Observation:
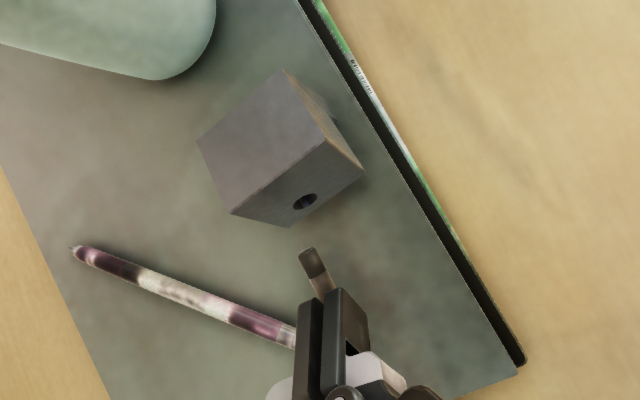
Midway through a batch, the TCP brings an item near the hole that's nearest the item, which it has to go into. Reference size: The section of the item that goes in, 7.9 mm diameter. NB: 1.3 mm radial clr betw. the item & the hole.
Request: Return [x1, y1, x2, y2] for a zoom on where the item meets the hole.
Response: [210, 170, 350, 310]
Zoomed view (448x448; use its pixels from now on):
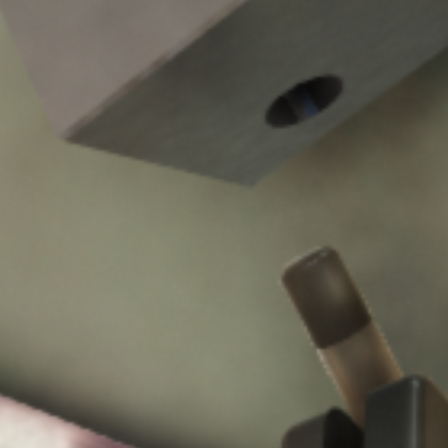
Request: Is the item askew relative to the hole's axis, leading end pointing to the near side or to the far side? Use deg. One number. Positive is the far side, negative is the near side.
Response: -25
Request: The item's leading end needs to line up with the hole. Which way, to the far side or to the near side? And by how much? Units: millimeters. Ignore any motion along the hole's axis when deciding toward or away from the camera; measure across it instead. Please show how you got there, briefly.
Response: Leading end at (304, 256), hole at (304, 101)
Gap along the axis ≈ 15.2 mm
Pushed straight in, it lands at (251, 153)
Its miss has a component of 20.7 px to the far side
Scale that way ≈ 3.22 px/mm
Offset = 20.7 / 3.22 = 6.4 mm
Answer: Near side, 6.4 mm
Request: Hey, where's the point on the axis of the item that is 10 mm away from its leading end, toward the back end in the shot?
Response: (342, 329)
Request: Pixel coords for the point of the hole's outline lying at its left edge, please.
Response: (265, 122)
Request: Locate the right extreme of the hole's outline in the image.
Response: (343, 81)
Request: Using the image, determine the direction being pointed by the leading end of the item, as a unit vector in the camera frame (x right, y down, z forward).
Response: [-0.46, -0.89, -0.04]
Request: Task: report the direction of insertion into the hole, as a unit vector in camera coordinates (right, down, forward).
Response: [-0.46, -0.80, 0.39]
